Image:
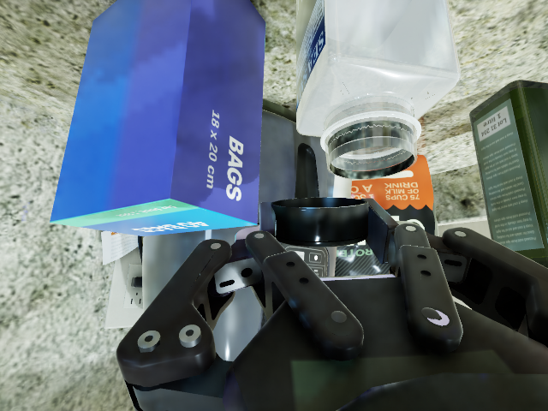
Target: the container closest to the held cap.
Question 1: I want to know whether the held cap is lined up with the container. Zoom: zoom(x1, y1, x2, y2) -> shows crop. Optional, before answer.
zoom(160, 60, 460, 360)
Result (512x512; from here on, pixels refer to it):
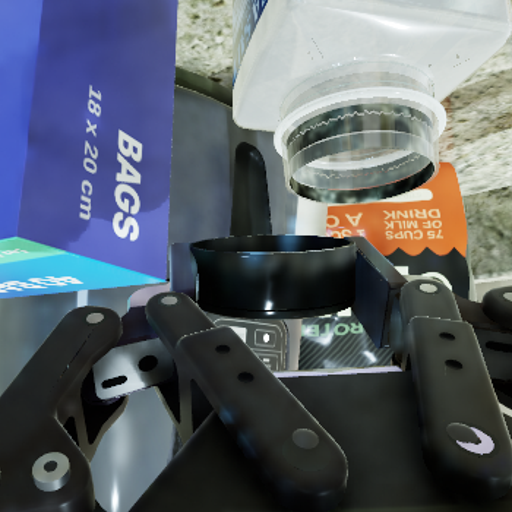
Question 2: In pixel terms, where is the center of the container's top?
(358, 179)
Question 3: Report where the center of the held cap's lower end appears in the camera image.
(269, 242)
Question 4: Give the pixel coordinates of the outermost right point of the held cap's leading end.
(355, 242)
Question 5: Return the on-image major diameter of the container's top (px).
155
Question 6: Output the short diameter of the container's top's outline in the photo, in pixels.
56
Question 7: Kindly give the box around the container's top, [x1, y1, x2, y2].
[285, 146, 439, 204]
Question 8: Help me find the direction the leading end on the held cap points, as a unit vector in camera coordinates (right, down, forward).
[-0.03, -0.99, -0.12]
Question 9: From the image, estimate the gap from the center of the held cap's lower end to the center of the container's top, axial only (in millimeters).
21.5
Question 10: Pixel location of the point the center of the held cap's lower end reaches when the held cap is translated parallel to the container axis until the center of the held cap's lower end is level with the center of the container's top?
(268, 182)
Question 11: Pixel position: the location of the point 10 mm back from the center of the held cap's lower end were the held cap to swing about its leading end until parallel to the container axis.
(270, 271)
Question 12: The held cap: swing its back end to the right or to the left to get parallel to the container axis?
right
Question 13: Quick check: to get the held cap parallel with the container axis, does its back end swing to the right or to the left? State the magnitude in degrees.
2 deg right
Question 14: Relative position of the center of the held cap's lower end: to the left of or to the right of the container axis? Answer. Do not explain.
left
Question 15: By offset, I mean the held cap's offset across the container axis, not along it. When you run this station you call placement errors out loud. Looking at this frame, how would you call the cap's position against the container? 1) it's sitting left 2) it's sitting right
1
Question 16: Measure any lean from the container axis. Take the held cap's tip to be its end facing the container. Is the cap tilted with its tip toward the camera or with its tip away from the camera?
It's tilted 22° with its tip toward the camera.
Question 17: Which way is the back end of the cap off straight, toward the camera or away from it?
Away from the camera, by 22°.
